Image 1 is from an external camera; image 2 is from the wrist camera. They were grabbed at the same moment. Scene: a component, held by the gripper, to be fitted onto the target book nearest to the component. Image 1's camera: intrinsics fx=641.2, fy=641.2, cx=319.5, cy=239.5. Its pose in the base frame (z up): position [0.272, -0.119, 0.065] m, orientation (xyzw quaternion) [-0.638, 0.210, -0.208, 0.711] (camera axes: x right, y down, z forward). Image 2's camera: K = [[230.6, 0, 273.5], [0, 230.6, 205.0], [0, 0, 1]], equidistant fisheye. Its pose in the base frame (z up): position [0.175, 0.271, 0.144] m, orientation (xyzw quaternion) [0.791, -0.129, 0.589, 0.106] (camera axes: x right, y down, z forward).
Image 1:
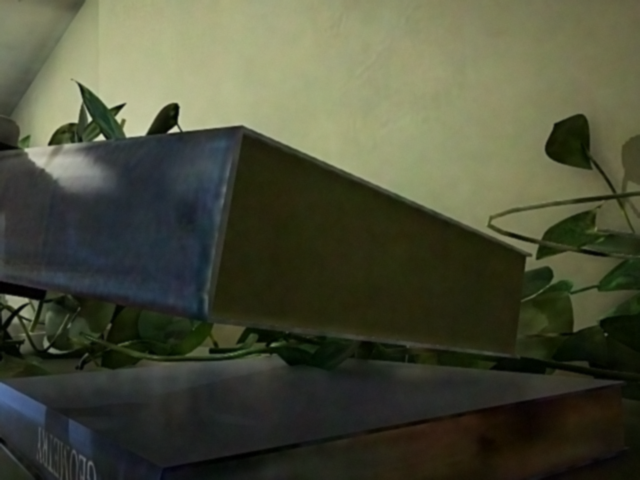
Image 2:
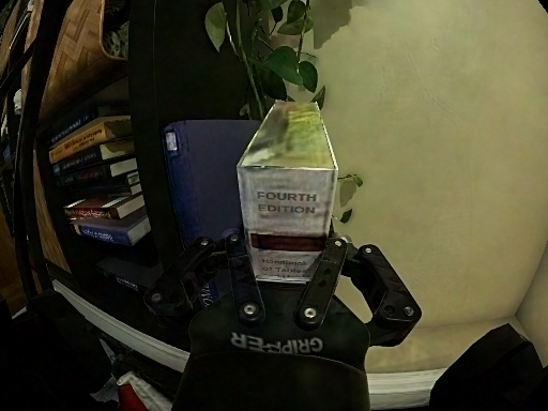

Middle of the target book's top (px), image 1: (266, 380)
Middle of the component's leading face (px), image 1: (208, 309)
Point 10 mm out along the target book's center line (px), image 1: (266, 360)
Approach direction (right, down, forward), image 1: [0.03, 0.99, -0.10]
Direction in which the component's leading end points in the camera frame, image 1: [-0.15, 0.98, -0.11]
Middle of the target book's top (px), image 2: (249, 221)
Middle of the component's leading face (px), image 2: (268, 221)
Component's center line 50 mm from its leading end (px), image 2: (312, 223)
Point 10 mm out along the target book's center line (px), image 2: (256, 221)
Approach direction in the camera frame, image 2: [-0.96, -0.02, 0.28]
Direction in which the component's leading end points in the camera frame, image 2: [-0.99, -0.05, 0.10]
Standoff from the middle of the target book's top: 35.6 mm
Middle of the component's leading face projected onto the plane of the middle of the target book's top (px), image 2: (240, 220)
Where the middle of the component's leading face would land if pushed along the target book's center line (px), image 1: (209, 383)
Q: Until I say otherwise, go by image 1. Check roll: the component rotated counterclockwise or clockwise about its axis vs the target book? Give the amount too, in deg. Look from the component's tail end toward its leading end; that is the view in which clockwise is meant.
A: Counterclockwise, 15 degrees
